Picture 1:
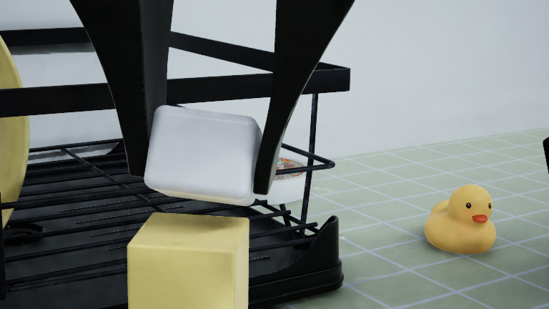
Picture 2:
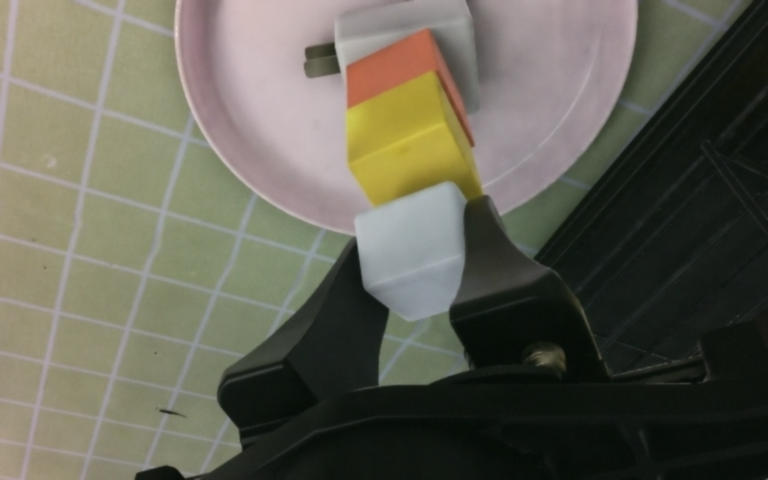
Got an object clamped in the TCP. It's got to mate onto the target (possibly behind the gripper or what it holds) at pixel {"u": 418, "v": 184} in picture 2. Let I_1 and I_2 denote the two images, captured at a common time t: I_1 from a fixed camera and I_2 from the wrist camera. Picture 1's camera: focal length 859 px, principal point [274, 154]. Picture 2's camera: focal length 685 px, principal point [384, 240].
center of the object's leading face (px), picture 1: [201, 197]
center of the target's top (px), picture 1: [191, 229]
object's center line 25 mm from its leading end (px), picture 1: [212, 123]
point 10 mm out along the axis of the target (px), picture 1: [190, 200]
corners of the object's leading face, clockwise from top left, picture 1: [142, 186], [244, 200], [253, 207], [163, 195]
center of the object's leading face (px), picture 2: [421, 217]
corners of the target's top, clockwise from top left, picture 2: [345, 165], [447, 121], [486, 202], [392, 239]
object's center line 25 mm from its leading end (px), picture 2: [434, 289]
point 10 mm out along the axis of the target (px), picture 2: [421, 203]
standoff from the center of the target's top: 9.2 mm
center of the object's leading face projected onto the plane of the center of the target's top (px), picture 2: [418, 199]
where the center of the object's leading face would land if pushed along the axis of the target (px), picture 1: [201, 224]

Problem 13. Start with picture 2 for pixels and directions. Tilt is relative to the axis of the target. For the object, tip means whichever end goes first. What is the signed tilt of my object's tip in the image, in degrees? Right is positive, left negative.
-1.7°

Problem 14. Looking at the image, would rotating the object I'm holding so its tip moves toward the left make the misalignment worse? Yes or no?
Yes

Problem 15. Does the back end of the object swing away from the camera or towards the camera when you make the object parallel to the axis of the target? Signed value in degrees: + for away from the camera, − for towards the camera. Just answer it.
-21.7

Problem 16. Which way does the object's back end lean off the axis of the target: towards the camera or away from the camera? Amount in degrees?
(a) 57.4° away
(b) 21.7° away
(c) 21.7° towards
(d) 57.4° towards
b

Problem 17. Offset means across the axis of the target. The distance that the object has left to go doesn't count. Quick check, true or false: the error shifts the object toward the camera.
False

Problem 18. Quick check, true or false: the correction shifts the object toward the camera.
True

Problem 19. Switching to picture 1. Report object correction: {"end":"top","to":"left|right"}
{"end":"top","to":"left"}

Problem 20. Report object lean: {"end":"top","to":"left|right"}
{"end":"top","to":"right"}

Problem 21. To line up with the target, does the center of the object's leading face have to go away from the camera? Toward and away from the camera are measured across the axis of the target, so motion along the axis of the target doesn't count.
no
